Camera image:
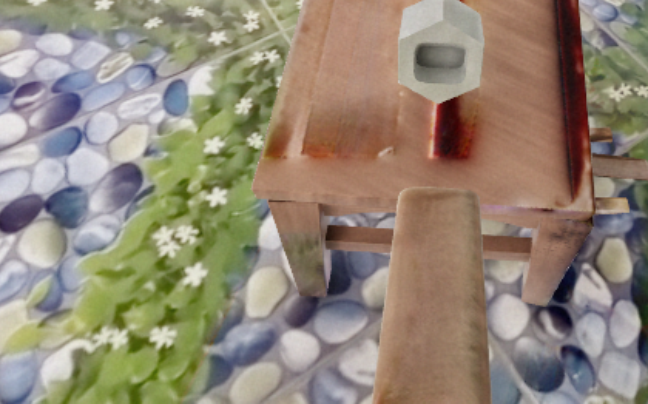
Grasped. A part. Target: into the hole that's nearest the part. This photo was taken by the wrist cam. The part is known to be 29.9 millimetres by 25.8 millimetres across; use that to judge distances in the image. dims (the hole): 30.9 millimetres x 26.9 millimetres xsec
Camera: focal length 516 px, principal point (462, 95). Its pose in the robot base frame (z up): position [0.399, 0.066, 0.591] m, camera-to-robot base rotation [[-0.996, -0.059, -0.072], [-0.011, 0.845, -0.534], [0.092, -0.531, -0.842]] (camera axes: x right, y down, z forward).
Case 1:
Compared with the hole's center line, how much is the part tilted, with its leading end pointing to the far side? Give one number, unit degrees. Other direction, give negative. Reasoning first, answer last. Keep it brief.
Leading end at (438, 208)
50 mm back along its center line: (434, 329)
If it were straight, that would be at (436, 330)
The difference has a component of 0.8 px to the near side
At about 2.09 px/mm, that's 0.8 / 2.09 = 0.4 mm
Its back end leans asin(0.4 / 50) = 0° that way
=> 0
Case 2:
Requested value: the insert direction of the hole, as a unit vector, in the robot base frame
[0.00, -0.90, -0.44]
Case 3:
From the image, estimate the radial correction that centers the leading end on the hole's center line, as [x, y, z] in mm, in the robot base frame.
[-0.3, 2.5, -5.1]
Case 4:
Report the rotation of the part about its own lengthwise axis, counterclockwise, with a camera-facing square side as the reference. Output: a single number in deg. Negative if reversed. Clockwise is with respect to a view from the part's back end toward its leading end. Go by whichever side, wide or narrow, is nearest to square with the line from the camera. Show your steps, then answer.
Across its leading end, its midline runs from (402, 206) to (474, 210)
Square to the camera, that would run from (402, 207) to (474, 209)
So it's rolled about 2° clockwise
=> -2
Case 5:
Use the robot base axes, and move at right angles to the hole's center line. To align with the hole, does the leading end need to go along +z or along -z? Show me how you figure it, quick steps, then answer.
Move right ≈ 0.0 mm, along [-1.00, -0.02, 0.05]
Move to the far side ≈ 5.6 mm, along [-0.05, 0.44, -0.90]
z: 0.0 × 0.05 + 5.6 × -0.9 = -5.0 mm
=> -z
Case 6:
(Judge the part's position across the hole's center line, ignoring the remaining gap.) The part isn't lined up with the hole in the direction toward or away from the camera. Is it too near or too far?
Too near
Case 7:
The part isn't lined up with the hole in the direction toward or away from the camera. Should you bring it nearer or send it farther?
Farther
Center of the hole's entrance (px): (440, 63)
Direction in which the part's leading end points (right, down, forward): [-0.02, -0.52, 0.85]
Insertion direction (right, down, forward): [-0.03, -0.53, 0.85]
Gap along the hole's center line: 124.4 mm
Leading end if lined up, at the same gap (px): (438, 219)
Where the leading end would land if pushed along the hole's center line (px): (440, 55)
